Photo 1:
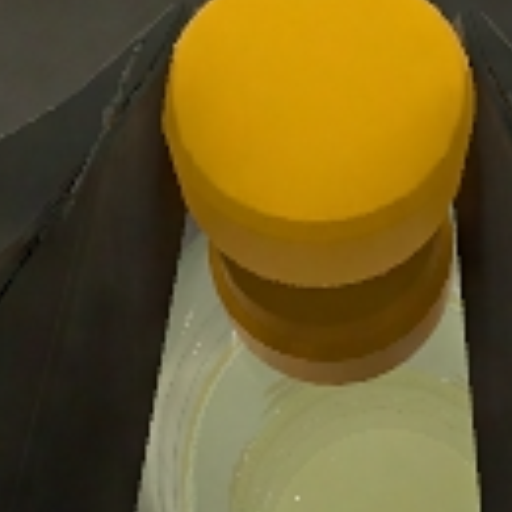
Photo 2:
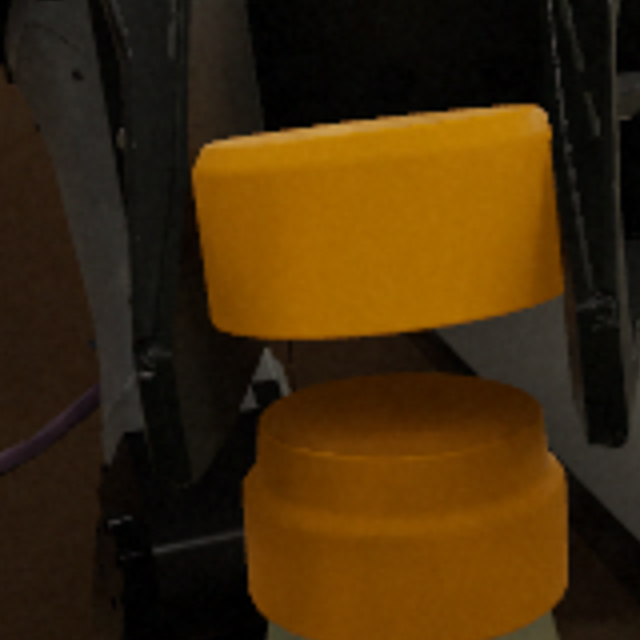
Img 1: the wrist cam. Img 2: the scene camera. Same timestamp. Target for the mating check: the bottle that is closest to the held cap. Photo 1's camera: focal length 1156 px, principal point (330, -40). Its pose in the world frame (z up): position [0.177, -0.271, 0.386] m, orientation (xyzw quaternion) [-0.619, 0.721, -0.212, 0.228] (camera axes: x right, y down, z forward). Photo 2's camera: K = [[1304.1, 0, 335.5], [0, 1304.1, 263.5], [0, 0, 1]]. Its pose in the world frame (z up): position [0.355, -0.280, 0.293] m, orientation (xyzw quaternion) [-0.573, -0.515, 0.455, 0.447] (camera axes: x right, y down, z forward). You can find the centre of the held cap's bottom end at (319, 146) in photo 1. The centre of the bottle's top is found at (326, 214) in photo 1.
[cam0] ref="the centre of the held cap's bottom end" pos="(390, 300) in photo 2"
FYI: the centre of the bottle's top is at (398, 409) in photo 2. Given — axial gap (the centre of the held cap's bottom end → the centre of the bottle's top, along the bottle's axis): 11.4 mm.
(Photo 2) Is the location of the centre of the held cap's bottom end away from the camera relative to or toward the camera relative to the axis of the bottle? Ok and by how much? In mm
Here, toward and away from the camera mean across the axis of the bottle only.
3 mm toward

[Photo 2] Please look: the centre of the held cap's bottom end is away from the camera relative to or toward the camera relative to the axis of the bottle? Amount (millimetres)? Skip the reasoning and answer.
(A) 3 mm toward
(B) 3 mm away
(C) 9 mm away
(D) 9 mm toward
A

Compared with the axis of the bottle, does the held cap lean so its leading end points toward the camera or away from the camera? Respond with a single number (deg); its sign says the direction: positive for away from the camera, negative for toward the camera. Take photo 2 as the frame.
-3

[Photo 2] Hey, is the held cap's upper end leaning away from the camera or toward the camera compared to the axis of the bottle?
away
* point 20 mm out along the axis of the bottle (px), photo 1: (313, 137)
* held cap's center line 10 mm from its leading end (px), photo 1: (318, 107)
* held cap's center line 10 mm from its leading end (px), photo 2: (378, 191)
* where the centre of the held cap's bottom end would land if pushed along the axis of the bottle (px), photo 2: (397, 419)
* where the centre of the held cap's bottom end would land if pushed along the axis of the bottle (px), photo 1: (326, 189)

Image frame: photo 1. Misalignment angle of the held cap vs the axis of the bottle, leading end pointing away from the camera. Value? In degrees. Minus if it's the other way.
3
